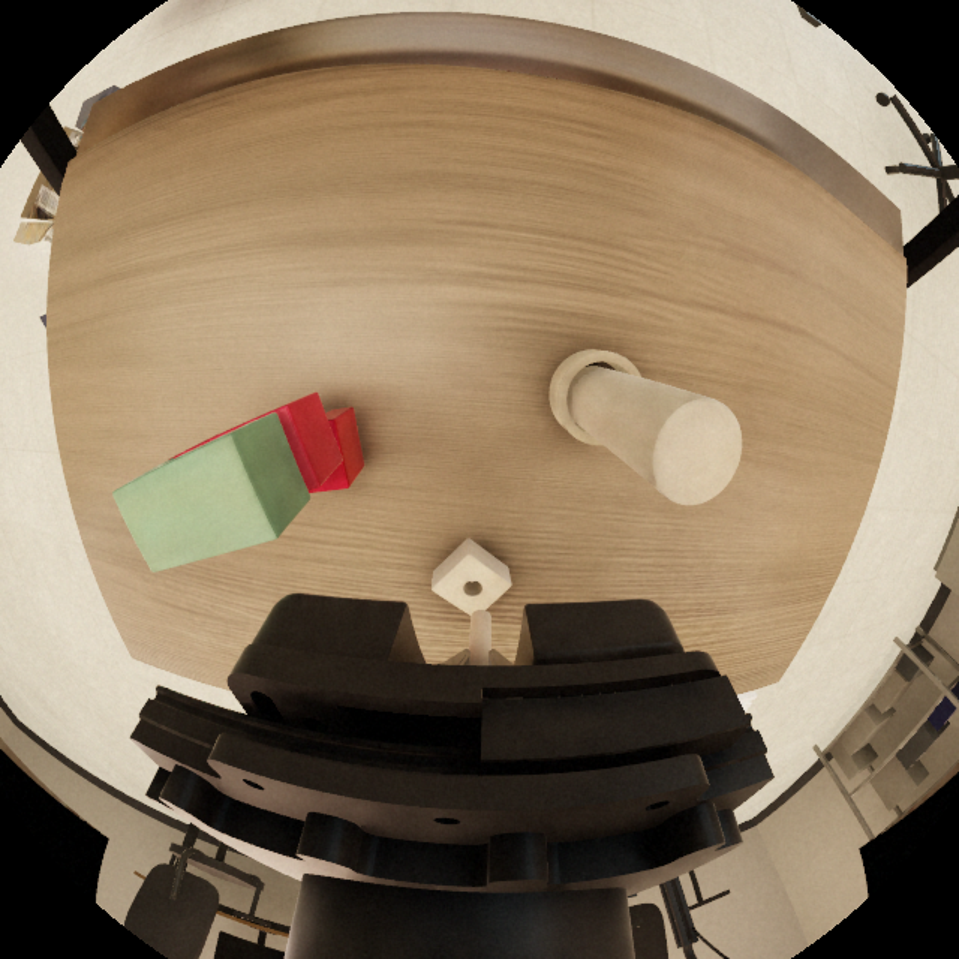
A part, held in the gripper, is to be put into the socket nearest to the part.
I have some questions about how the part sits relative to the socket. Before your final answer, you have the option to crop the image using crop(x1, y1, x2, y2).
crop(400, 550, 550, 700)
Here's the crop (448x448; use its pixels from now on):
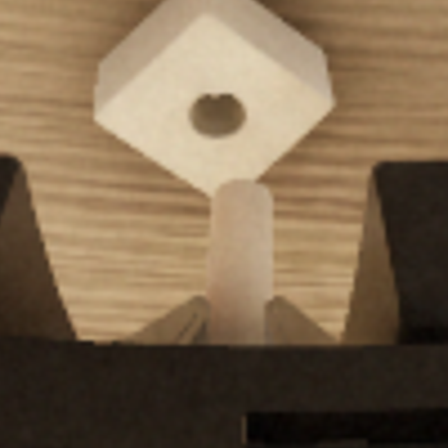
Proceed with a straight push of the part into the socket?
Not yet. Tilt the part's rear end 4 deg to the right, pivoting on its leading end. Move the part 3.0 mm to the left and 1.9 mm away from the viewer. Then guide it straight in.
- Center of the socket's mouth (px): [217, 116]
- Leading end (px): [242, 199]
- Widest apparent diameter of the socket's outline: 57 px
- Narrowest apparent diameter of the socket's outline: 45 px
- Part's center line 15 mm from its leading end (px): [240, 269]
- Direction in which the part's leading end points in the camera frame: [0.02, -0.36, 0.93]
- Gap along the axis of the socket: 24.1 mm
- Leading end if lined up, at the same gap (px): [222, 210]
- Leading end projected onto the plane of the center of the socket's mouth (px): [235, 106]
